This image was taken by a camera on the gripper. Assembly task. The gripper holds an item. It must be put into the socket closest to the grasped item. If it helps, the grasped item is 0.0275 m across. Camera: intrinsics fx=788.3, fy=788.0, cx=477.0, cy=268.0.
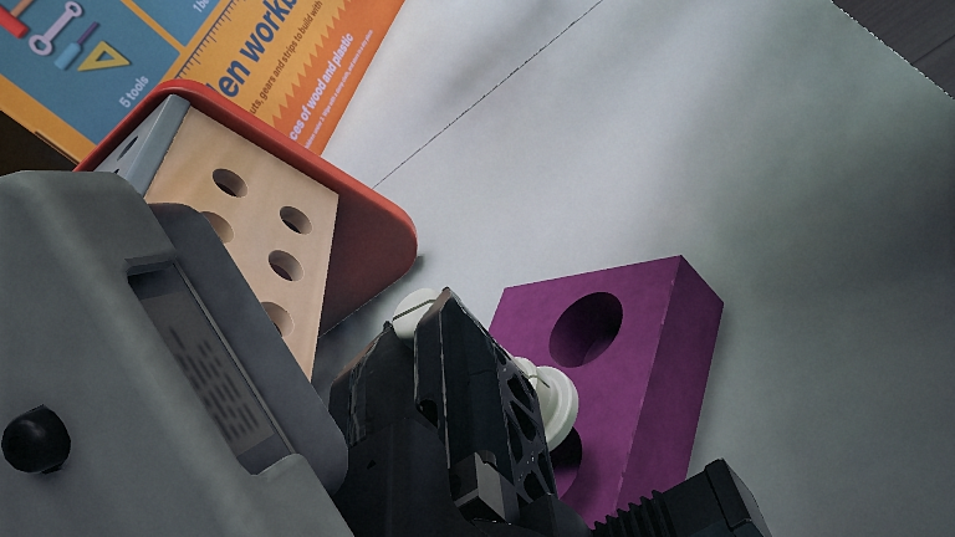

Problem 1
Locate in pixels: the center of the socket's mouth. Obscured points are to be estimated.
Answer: (541, 464)
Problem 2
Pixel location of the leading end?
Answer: (540, 416)
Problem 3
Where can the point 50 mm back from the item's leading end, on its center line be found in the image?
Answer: (432, 327)
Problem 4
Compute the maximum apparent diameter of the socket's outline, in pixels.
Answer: 99 px
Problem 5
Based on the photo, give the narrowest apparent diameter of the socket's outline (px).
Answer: 67 px
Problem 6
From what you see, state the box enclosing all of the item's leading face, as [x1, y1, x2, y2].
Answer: [501, 374, 581, 461]
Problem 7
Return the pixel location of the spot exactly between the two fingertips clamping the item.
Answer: (424, 312)
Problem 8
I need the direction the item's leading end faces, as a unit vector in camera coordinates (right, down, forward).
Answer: [0.59, 0.56, 0.58]
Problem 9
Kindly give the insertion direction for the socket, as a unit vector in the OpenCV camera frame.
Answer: [0.65, 0.57, 0.50]
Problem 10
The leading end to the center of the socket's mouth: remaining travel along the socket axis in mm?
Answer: 22 mm
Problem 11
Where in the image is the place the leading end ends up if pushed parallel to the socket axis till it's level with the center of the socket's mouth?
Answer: (584, 451)
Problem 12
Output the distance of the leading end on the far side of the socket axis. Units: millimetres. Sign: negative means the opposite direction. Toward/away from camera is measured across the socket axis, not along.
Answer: -12
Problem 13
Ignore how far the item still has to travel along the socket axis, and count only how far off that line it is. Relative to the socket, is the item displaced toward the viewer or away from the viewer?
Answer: Toward the viewer
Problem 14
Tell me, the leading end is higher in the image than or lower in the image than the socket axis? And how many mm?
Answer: Higher, 11 mm
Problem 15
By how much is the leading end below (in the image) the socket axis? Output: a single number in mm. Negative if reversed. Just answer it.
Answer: -11
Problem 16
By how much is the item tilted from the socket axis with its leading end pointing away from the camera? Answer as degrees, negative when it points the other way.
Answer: 6
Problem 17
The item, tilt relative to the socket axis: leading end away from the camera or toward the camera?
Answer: Away
